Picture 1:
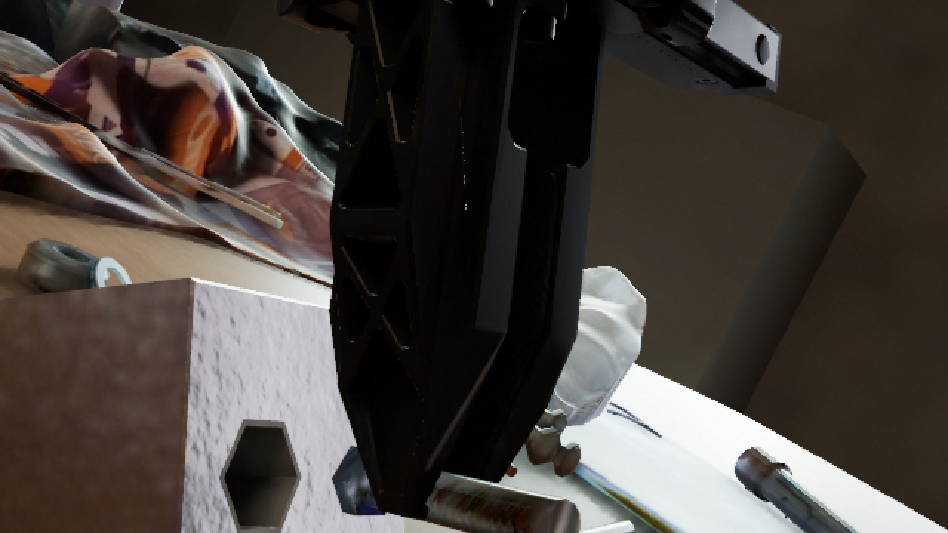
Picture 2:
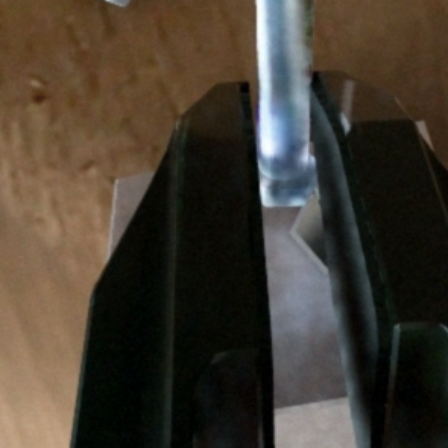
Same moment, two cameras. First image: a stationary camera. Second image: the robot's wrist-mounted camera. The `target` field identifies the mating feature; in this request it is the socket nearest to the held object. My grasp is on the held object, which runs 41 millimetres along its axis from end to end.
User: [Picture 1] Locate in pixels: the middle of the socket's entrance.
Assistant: (262, 477)
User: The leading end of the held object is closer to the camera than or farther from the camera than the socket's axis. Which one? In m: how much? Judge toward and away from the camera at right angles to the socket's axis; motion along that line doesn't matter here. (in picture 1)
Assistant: Farther, 0.008 m
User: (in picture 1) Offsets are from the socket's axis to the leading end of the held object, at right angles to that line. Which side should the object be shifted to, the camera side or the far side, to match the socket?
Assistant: The camera side, 8 mm.
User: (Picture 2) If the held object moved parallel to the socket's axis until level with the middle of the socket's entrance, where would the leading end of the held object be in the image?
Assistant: (296, 230)
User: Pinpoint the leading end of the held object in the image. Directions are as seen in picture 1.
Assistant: (358, 478)
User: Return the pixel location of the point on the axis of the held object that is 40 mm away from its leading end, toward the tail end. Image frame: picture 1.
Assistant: (559, 526)
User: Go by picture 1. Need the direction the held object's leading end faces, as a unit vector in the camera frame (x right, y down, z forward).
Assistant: [-0.73, -0.02, 0.68]
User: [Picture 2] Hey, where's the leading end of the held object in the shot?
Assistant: (282, 184)
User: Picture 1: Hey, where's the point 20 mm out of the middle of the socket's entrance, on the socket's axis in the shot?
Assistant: (367, 478)
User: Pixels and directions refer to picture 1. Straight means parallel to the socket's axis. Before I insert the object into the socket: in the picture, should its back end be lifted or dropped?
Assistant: Lifted
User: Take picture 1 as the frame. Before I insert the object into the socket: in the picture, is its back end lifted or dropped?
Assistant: Dropped
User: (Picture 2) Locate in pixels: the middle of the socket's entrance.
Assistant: (346, 222)
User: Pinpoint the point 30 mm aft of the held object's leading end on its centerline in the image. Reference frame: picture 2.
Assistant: (286, 13)
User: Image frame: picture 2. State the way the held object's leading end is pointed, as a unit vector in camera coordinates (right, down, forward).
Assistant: [-0.02, 0.82, 0.57]
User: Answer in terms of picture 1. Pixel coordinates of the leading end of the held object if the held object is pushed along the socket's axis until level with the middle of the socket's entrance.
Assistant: (296, 477)
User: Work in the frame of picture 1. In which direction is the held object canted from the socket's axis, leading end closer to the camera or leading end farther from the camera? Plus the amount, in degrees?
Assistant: Farther, 12°
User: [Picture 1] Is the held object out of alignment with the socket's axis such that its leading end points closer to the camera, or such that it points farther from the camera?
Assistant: Farther
